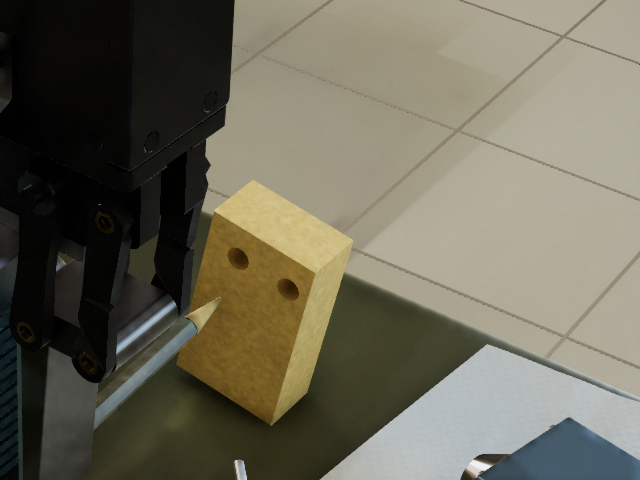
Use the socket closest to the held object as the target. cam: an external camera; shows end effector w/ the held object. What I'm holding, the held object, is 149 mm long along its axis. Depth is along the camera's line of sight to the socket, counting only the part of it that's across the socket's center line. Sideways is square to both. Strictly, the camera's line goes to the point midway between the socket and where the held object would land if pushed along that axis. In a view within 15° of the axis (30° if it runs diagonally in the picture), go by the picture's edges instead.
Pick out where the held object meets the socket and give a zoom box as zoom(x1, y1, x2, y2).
zoom(140, 230, 280, 370)
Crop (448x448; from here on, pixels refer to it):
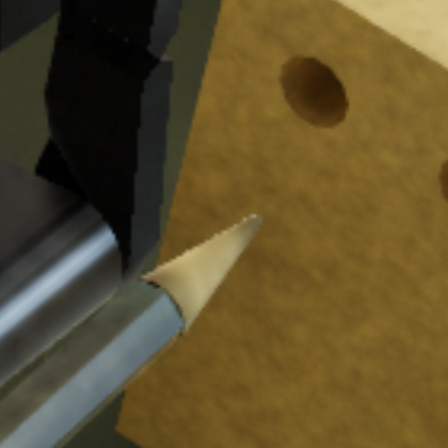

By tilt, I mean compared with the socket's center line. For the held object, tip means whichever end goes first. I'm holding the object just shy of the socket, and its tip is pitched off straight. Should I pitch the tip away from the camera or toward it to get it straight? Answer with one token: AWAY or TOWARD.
AWAY

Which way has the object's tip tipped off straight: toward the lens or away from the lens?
Toward the lens, by 5°.

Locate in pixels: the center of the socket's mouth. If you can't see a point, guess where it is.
(313, 92)

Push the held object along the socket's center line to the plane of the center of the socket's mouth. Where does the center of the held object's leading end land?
(337, 152)

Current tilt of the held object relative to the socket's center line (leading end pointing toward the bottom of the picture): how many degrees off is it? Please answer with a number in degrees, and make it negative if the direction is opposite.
-2

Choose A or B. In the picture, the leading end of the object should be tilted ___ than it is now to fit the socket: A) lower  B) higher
A

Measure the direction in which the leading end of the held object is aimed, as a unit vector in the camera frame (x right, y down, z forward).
[0.56, -0.52, 0.64]

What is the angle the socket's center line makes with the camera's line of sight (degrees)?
47 degrees

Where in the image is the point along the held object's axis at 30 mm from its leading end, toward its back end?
(68, 392)

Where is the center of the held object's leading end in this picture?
(259, 217)

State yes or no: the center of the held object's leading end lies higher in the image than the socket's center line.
no

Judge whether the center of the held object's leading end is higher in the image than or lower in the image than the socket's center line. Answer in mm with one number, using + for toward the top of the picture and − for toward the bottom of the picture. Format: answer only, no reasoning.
-6
